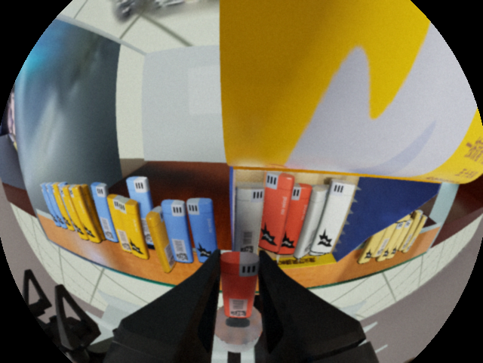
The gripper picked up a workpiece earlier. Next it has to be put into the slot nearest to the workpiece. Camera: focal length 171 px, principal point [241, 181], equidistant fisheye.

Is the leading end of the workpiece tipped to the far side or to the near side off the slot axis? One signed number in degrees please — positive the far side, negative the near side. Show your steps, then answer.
Leading end at [238, 313]
50 mm back along its center line: [238, 285]
If it were straight, that would be at [239, 286]
The difference has a component of 1.4 px to the far side
At about 1.1 px/mm, that's 1.4 / 1.1 = 1.3 mm
Its back end leans asin(1.3 / 50) = 1° that way, so its leading end points to the near side
=> -1
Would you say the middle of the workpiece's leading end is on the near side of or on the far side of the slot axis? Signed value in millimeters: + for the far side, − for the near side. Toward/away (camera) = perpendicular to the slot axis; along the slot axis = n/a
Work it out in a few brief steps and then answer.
Leading end at [238, 313], slot at [237, 322]
Gap along the axis ≈ 28.8 mm
Pushed straight in, it lands at [237, 323]
Its miss has a component of 0.8 px to the near side
Scale that way ≈ 0.8 px/mm
Offset = 0.8 / 0.8 = 1.0 mm
=> -1.0
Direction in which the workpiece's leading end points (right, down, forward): [-0.03, 0.94, 0.35]
